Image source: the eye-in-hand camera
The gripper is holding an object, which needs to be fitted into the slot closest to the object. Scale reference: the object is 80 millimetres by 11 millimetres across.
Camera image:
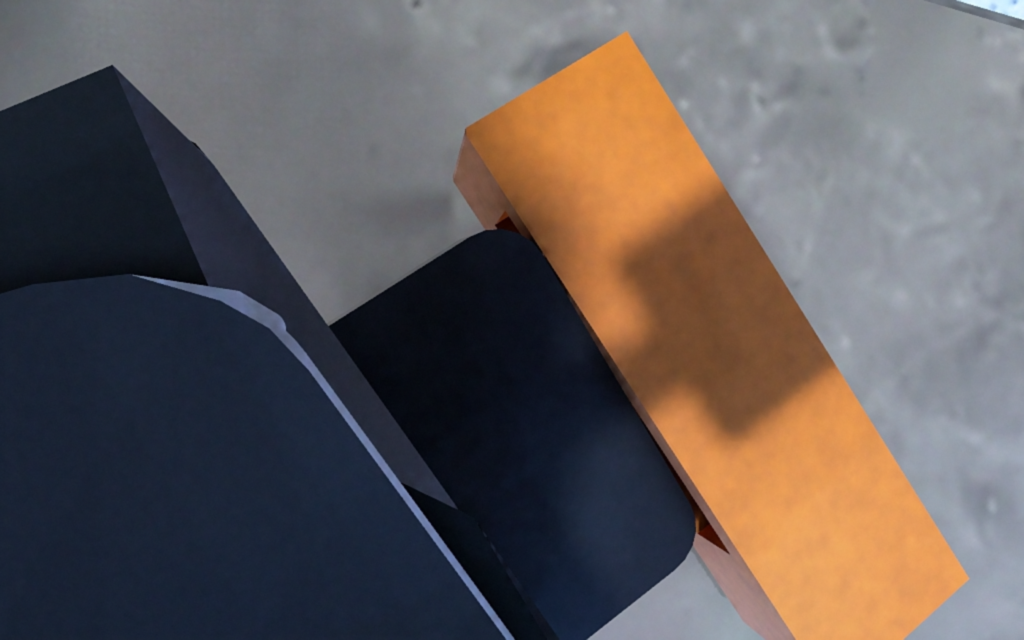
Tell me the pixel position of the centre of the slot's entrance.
[608, 384]
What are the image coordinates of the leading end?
[609, 381]
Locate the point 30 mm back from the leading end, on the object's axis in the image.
[487, 467]
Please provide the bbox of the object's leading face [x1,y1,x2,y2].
[514, 231, 701, 522]
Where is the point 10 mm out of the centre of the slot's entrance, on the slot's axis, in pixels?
[570, 412]
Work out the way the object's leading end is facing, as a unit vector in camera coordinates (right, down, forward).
[0.82, -0.55, 0.16]
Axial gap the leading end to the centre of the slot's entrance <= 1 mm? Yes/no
yes
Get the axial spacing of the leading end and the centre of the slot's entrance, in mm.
0 mm
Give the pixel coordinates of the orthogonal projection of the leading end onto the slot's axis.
[607, 385]
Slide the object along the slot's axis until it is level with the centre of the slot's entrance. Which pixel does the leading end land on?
[610, 380]
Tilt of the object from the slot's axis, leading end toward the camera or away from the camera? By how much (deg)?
toward, 1°
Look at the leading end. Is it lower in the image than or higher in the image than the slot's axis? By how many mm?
higher, 1 mm
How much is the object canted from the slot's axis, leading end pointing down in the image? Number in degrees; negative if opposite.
+1
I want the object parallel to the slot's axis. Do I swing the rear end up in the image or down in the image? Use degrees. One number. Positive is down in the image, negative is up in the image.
+1
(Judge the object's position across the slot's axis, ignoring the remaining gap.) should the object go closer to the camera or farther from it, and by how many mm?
farther from the camera, 4 mm
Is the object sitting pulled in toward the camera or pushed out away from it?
Pulled in toward the camera, 4 mm.
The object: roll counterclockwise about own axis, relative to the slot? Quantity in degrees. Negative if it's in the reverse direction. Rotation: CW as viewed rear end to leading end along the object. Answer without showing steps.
-9
